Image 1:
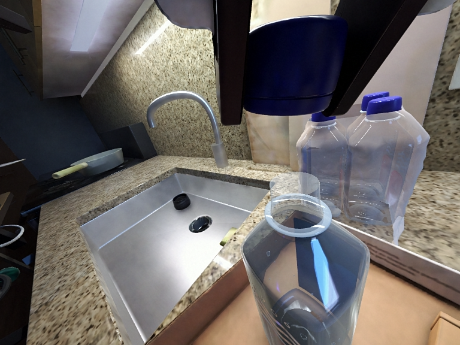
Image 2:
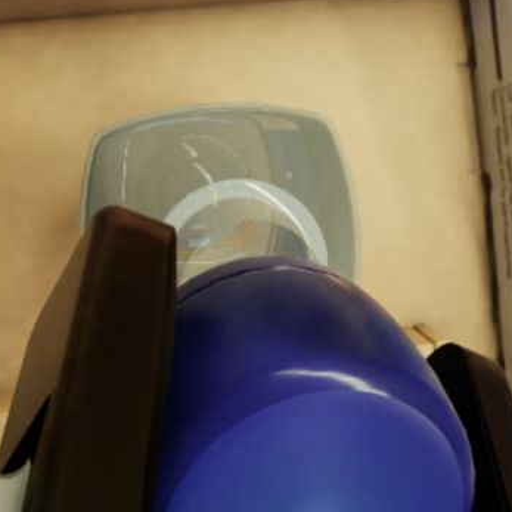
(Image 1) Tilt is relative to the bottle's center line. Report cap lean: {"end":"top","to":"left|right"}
{"end":"top","to":"right"}
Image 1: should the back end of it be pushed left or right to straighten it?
left
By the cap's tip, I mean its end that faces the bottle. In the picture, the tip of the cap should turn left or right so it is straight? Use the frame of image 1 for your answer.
right
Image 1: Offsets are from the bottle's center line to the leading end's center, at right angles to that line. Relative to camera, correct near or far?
Far
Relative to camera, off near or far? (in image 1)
Near
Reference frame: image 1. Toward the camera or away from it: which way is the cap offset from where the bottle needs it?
Toward
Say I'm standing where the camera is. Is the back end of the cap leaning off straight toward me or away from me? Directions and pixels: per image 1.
Toward
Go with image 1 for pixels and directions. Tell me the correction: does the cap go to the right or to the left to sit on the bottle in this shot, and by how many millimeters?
To the right, 2.0 millimeters
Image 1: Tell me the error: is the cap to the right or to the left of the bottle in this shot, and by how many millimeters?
To the left, 2.0 millimeters
